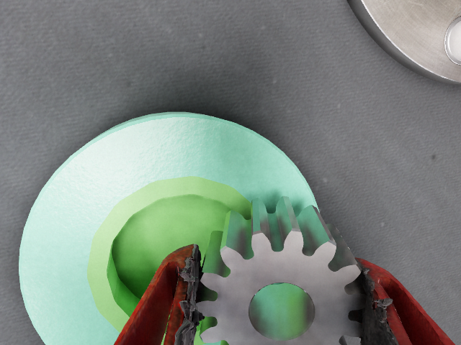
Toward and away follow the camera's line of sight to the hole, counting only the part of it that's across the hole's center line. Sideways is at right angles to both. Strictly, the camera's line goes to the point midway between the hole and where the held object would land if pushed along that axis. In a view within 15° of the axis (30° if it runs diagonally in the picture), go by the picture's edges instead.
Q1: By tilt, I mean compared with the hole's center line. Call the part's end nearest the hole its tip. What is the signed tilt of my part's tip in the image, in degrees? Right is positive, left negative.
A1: 15°
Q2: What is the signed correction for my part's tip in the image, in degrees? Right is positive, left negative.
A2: -15°
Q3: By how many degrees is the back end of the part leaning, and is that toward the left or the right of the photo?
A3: 15°, toward the left.
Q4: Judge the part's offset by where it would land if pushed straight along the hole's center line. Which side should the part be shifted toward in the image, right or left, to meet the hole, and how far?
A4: Left, 25.0 mm
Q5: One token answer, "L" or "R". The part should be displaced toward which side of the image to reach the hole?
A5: L
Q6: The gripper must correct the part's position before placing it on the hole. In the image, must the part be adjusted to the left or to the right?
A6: To the left
